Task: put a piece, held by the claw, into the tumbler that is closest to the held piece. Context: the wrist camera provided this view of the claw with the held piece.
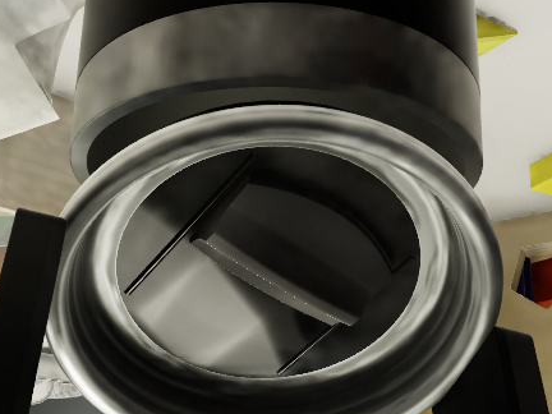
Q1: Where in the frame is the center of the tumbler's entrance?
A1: (274, 179)
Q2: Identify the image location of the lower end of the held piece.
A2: (268, 269)
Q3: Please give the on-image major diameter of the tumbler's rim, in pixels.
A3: 378
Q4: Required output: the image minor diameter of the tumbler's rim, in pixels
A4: 153
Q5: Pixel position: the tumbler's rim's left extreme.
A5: (88, 175)
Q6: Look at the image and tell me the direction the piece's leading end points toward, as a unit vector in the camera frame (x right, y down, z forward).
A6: [-0.03, -0.66, 0.75]
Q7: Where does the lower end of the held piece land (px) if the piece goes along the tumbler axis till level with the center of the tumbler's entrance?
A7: (270, 166)
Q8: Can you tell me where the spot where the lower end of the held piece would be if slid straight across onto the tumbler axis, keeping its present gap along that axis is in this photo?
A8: (271, 279)
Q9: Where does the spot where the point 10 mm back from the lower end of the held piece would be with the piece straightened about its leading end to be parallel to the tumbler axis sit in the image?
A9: (266, 328)
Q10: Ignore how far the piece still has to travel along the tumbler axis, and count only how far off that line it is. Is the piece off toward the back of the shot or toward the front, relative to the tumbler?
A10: Toward the front
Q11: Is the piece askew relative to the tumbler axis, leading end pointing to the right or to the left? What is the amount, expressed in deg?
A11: 4° left
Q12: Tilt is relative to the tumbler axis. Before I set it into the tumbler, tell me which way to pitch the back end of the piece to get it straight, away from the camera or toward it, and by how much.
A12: Away from the camera by 32°
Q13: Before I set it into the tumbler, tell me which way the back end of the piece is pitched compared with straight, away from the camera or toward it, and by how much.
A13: Toward the camera by 32°
